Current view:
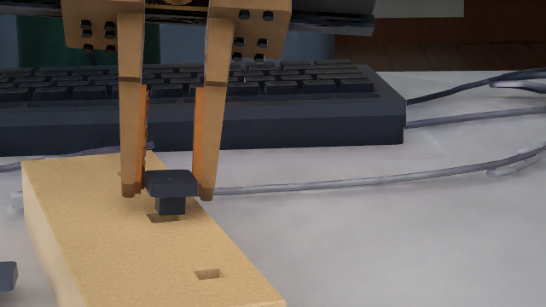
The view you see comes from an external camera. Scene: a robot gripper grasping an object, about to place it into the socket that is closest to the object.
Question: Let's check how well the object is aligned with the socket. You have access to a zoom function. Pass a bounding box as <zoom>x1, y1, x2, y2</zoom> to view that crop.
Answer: <zoom>120, 140, 220, 240</zoom>
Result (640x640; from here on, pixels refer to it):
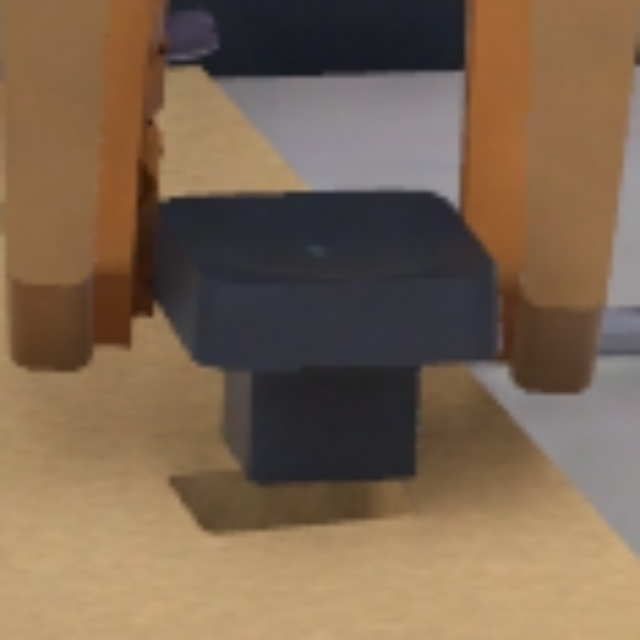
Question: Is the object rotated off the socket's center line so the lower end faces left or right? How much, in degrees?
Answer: left, 4°
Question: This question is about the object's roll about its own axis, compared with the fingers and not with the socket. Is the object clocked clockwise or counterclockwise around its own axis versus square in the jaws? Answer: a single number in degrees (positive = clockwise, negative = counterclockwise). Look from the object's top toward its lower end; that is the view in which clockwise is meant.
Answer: -12
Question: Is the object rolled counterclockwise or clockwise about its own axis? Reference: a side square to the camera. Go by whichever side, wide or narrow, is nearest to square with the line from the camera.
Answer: counterclockwise
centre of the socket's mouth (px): (290, 495)
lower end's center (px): (318, 455)
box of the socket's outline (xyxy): [163, 456, 419, 536]
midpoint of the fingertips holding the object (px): (304, 321)
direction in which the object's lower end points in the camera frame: [-0.05, 0.96, 0.27]
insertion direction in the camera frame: [0.01, 0.97, 0.24]
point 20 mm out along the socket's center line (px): (277, 112)
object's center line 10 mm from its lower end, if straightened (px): (312, 263)
